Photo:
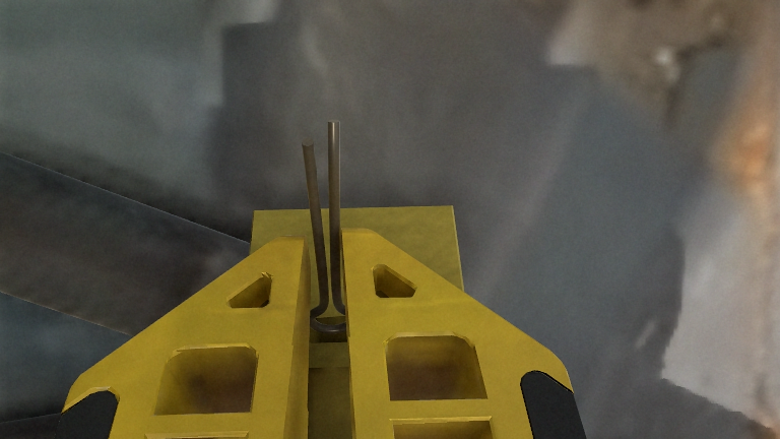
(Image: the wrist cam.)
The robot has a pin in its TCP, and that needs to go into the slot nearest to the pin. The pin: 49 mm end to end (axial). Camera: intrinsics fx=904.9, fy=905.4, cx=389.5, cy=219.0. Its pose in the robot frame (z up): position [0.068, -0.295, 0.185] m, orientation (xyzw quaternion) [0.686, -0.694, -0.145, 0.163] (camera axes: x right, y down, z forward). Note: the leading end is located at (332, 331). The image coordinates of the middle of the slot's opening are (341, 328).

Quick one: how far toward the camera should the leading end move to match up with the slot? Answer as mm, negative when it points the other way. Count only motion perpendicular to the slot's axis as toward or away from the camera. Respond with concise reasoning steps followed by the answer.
Leading end at (332, 331), slot at (341, 328)
Gap along the axis ≈ 2.8 mm
Pushed straight in, it lands at (333, 342)
Its miss has a component of 13.2 px toward the camera
Scale that way ≈ 4.67 px/mm
Offset = 13.2 / 4.67 = 2.8 mm
Final answer: -2.8
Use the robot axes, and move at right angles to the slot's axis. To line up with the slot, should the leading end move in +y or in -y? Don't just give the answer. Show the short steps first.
Move right ≈ 1.5 mm, along [0.02, -1.00, -0.05]
Move away from the camera ≈ 2.8 mm, along [0.31, 0.06, -0.95]
y: 1.5 × -1.0 + 2.8 × 0.06 = -1.3 mm
Final answer: -y
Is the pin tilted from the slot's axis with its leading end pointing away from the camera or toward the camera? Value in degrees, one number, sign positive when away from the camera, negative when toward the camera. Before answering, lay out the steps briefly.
Leading end at (332, 331)
30 mm back along its center line: (325, 221)
If it were straight, that would be at (324, 195)
The difference has a component of 23.9 px toward the camera
At about 4.87 px/mm, that's 23.9 / 4.87 = 4.9 mm
Its back end leans asin(4.9 / 30) = 9° that way, so its leading end points away from the camera
Final answer: 9
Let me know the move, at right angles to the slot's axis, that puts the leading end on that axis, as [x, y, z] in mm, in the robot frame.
[0.9, -1.4, -2.8]
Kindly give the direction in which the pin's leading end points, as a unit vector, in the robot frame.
[-0.89, 0.01, -0.47]
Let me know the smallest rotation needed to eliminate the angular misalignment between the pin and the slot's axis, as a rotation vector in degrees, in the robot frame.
[0, 9, 0]
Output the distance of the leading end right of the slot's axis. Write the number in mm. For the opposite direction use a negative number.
-1.5
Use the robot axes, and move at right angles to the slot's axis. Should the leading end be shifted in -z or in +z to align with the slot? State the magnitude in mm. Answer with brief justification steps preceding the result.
Move right ≈ 1.5 mm, along [0.02, -1.00, -0.05]
Move away from the camera ≈ 2.8 mm, along [0.31, 0.06, -0.95]
z: 1.5 × -0.05 + 2.8 × -0.95 = -2.7 mm
Final answer: -z, 2.7 mm
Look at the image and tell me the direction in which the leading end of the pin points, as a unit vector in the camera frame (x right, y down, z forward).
[-0.02, 0.60, 0.80]
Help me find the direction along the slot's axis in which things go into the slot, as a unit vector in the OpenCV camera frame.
[0.00, 0.73, 0.69]
